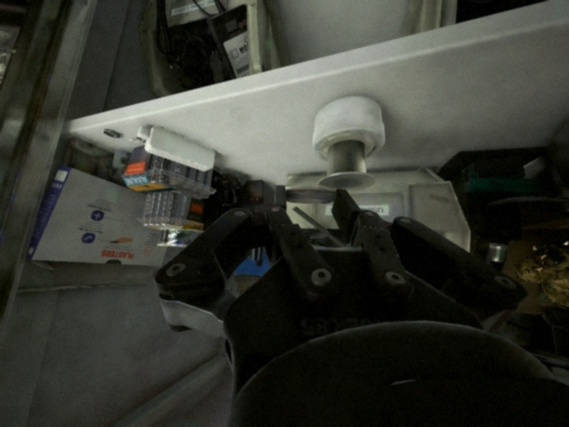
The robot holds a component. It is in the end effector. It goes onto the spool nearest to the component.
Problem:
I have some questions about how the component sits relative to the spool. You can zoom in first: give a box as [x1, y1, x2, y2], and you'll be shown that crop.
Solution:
[210, 50, 410, 250]
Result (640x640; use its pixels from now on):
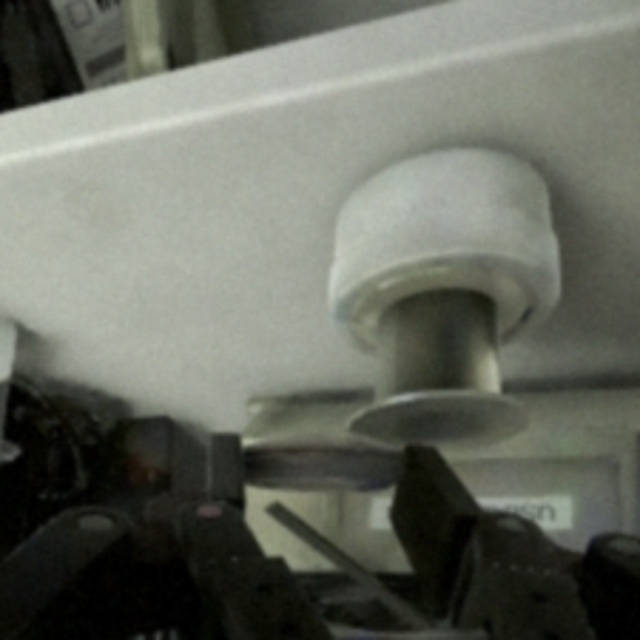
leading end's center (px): x=319, y=440
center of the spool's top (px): x=435, y=429
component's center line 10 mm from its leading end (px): x=318, y=480
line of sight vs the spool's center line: 71°
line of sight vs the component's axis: 81°
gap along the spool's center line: 5.6 mm
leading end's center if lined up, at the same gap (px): x=435, y=450
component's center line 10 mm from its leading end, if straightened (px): x=318, y=479
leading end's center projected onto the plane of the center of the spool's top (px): x=320, y=418
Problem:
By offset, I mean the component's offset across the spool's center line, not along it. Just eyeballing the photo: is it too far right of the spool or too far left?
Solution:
It's too far left.
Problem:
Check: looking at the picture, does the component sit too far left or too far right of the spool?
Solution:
Too far left
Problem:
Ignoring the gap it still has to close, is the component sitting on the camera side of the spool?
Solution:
Yes
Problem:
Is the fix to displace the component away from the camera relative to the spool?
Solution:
Yes
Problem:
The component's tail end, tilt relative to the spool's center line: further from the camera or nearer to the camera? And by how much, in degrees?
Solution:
9° further
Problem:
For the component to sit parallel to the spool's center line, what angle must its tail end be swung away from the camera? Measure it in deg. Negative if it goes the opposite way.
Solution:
-9
